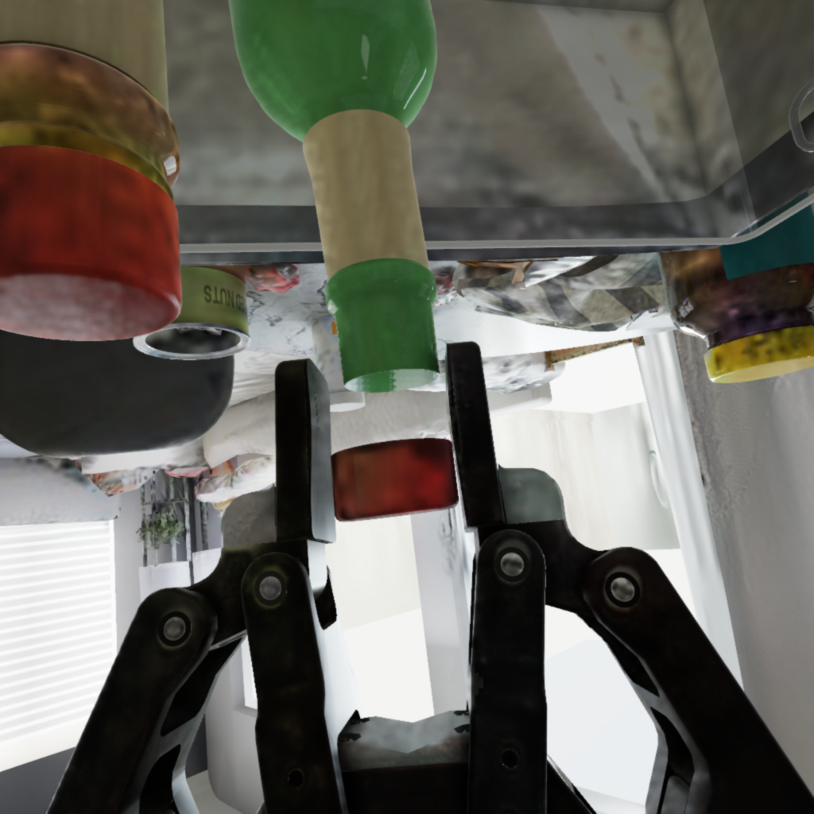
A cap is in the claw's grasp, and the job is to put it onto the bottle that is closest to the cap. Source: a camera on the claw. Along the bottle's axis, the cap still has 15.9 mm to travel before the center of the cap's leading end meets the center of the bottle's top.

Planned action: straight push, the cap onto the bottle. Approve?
Not yet. Shift the cap 1.8 mm right and 8.7 mm to the far side. Then guide it straight on.
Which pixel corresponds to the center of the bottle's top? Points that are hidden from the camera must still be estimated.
(392, 381)
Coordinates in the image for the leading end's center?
(391, 449)
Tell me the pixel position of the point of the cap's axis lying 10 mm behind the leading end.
(397, 499)
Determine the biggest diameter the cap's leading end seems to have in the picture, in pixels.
122 px
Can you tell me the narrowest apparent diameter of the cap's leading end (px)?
17 px
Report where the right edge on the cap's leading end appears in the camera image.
(451, 442)
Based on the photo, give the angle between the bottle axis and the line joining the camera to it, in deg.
77 degrees
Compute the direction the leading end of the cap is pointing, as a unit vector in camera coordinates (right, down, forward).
[-0.12, -0.97, 0.21]
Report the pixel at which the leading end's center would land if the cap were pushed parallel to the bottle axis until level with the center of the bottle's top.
(382, 373)
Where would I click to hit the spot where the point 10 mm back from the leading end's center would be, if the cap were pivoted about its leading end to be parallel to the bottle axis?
(397, 499)
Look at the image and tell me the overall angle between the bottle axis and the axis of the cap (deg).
2 degrees
